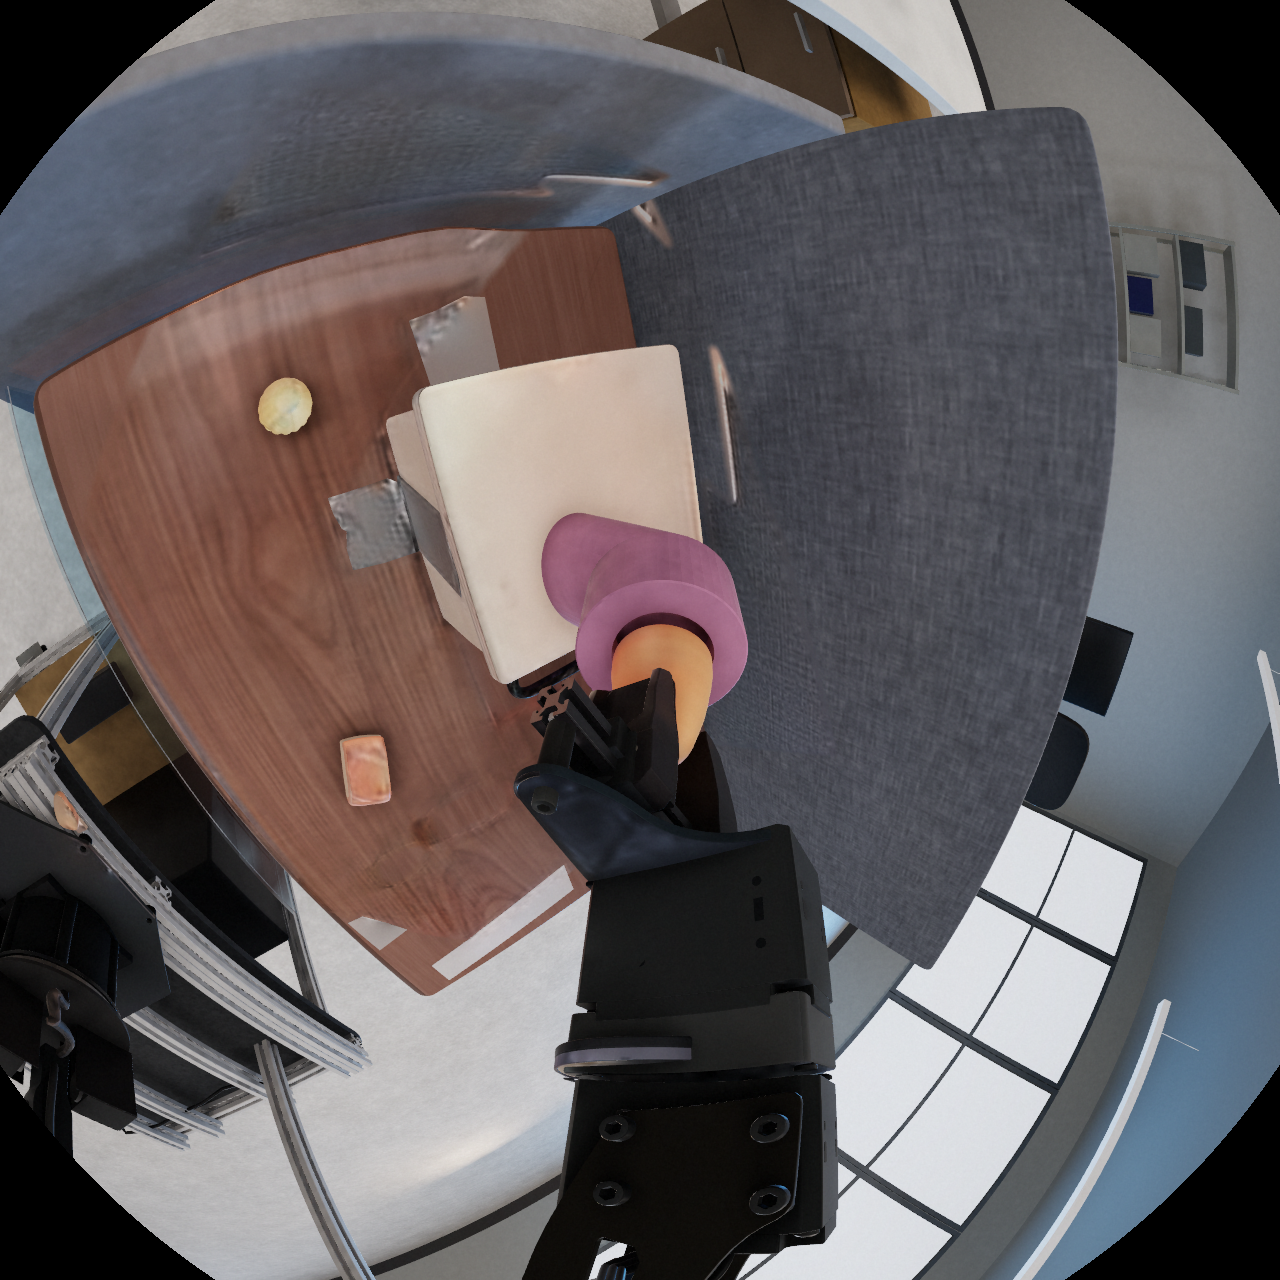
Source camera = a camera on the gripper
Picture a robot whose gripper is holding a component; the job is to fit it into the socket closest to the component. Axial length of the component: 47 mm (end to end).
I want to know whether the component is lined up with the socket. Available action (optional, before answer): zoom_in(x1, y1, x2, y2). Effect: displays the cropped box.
zoom_in(570, 540, 790, 760)
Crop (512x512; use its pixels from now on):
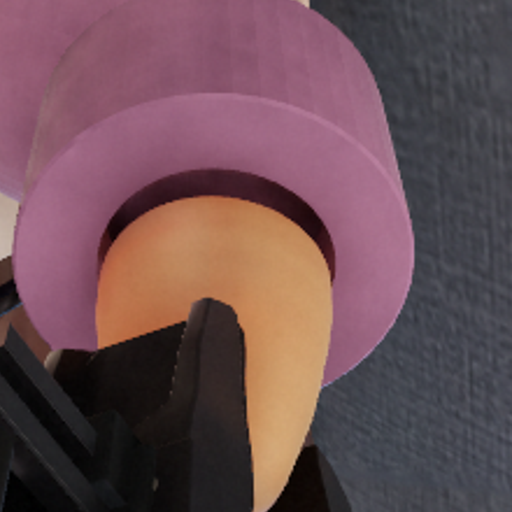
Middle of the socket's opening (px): (213, 271)
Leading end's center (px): (212, 290)
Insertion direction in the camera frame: [0.03, -0.59, 0.81]
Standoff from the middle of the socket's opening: 1.9 mm
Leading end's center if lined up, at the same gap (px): (213, 279)
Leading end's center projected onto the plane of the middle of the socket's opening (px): (212, 283)

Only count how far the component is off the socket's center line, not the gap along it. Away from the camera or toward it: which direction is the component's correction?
Toward the camera.

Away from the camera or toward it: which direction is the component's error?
Away from the camera.
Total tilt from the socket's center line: 1 degree
